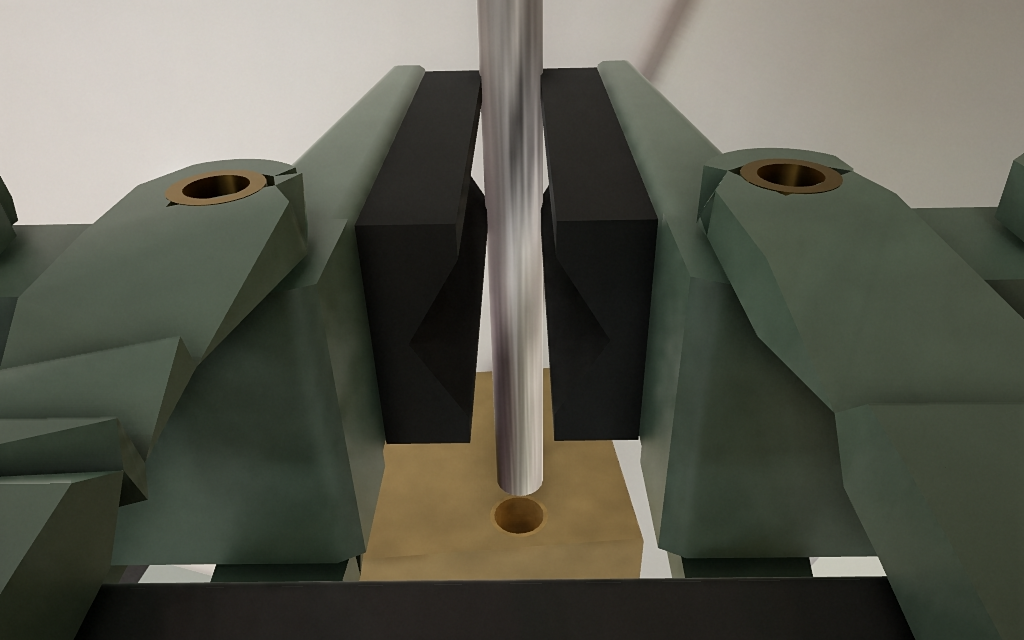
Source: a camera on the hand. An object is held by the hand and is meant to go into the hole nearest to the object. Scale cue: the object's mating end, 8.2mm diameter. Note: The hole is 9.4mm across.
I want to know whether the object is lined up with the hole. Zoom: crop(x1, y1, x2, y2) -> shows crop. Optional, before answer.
crop(370, 320, 640, 590)
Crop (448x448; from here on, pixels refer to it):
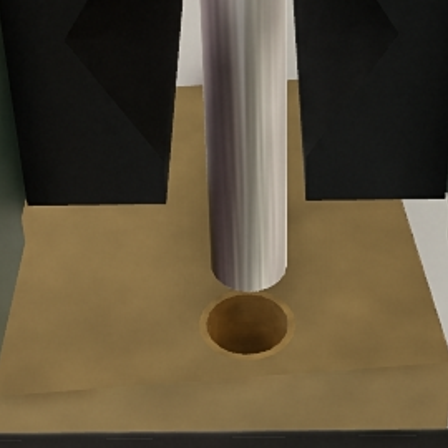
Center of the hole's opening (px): (247, 323)
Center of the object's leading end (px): (248, 266)
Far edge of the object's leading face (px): (248, 240)
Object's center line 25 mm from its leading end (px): (244, 75)
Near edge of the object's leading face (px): (249, 294)
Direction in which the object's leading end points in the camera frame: [0.02, 0.86, 0.51]
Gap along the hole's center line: 12 mm
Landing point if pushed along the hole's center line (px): (249, 344)
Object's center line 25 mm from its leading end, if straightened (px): (246, 74)
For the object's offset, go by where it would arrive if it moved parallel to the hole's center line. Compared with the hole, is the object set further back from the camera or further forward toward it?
Further forward
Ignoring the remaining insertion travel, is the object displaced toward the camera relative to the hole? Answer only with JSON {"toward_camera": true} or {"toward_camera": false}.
{"toward_camera": true}
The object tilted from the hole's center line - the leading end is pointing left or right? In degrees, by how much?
Right, 0.5°
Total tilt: 0.8°
